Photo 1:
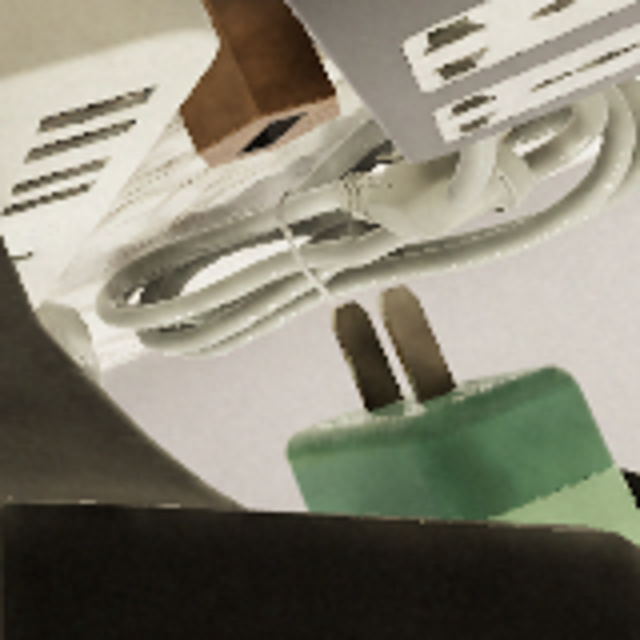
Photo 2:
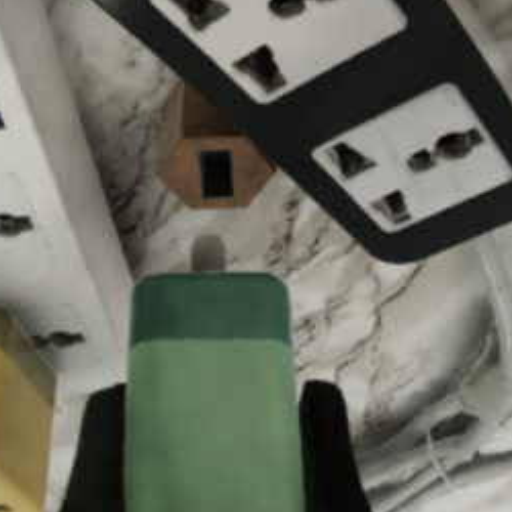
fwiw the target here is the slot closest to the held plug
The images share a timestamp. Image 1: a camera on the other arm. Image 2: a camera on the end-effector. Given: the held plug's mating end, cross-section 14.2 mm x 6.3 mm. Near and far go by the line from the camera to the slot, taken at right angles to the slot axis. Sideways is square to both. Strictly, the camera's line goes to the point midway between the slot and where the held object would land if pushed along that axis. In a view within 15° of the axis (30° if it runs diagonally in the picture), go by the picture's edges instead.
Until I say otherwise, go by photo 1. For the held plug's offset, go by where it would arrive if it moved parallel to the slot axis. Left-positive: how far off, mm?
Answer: -3.0 mm
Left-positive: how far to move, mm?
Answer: 3.0 mm
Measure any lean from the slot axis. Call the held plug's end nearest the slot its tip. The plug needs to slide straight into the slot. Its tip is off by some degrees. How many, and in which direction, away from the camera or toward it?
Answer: 4 degrees, toward the camera.
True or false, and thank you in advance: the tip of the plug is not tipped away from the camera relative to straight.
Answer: True
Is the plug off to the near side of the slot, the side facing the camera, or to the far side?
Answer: near
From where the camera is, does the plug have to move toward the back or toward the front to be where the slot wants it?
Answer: back
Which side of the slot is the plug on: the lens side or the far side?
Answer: the lens side
